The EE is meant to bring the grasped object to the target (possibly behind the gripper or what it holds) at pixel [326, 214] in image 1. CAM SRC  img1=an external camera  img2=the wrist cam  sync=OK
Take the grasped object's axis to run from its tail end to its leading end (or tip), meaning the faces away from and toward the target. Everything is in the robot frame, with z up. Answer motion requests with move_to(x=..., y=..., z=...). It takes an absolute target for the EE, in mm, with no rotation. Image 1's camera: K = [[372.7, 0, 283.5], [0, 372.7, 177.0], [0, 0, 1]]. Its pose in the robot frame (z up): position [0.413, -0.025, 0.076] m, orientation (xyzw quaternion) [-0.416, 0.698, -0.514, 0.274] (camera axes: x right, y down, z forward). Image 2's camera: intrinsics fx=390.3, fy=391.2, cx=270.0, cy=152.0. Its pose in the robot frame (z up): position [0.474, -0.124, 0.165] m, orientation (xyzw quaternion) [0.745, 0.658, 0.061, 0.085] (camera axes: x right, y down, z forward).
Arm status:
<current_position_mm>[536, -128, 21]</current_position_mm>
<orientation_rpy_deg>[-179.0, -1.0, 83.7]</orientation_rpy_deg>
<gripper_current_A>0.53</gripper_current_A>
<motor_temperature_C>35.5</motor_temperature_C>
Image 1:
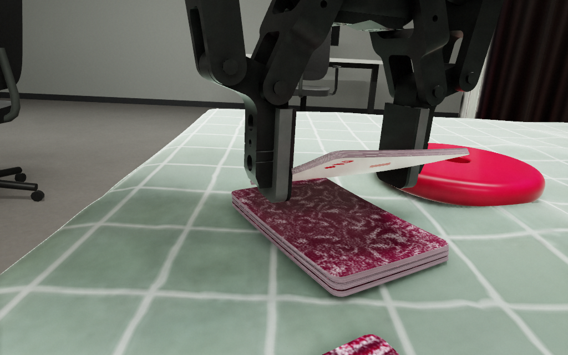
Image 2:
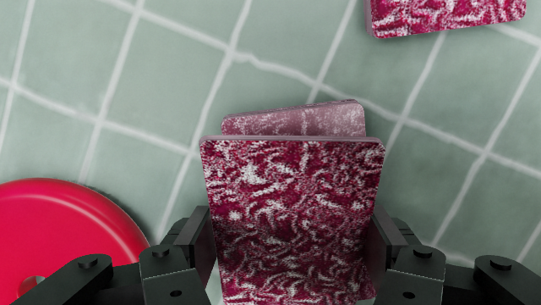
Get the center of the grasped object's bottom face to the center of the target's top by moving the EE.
move_to(x=537, y=-122, z=2)
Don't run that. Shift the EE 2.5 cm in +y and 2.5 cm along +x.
move_to(x=561, y=-103, z=21)
